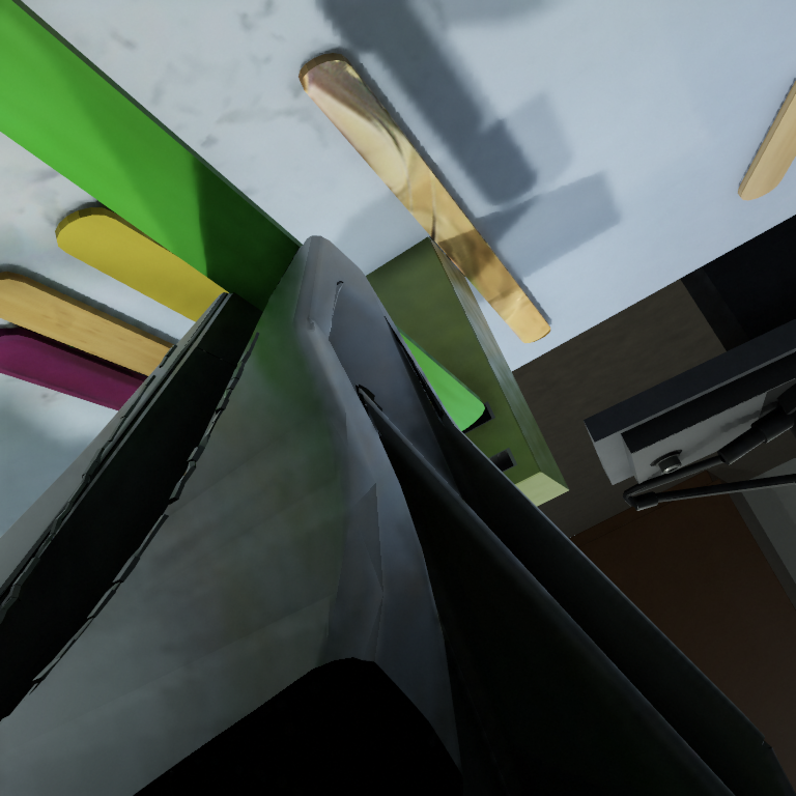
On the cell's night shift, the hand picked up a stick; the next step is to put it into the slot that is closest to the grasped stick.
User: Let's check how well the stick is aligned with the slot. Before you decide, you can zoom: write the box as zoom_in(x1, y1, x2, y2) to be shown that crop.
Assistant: zoom_in(420, 360, 560, 500)
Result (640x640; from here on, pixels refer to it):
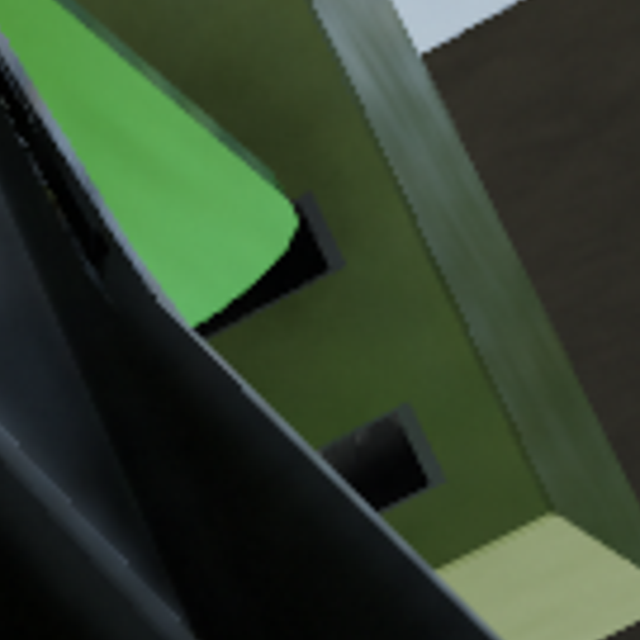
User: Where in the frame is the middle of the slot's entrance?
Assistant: [185, 305]
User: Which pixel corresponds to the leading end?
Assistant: [209, 295]
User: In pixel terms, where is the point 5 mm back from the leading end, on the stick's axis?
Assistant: [166, 261]
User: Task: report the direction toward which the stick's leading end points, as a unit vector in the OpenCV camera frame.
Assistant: [0.44, 0.32, 0.84]
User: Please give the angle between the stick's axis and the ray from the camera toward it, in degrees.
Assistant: 28 degrees
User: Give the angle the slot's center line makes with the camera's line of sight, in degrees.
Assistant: 25 degrees
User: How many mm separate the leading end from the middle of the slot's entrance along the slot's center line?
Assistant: 4 mm
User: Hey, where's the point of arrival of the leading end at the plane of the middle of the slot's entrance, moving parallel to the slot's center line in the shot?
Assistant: [243, 317]
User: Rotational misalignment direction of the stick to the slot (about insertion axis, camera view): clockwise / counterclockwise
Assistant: counterclockwise
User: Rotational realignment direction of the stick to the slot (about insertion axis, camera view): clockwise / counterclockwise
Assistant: clockwise
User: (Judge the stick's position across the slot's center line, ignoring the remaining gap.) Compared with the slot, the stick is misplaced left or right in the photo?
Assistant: Right
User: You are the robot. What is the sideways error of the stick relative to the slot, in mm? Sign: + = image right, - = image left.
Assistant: +3 mm
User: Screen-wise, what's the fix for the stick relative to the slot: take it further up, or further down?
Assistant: Take it further up on the screen.
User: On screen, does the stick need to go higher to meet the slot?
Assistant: Yes
